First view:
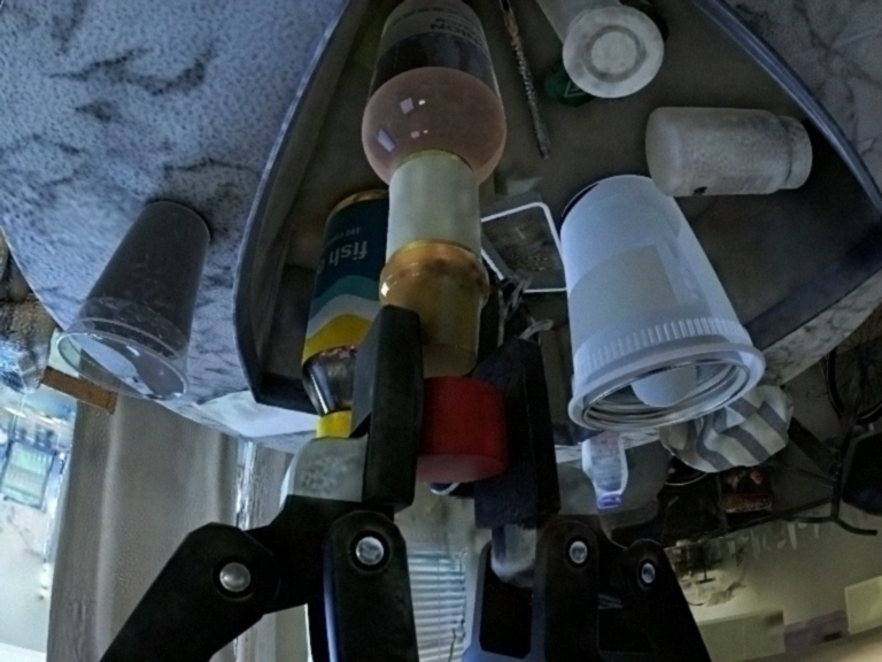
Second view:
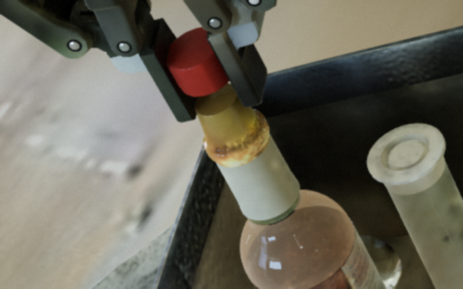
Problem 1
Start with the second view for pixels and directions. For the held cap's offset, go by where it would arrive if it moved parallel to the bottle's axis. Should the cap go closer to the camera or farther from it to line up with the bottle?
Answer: Closer
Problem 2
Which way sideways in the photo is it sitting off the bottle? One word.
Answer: right
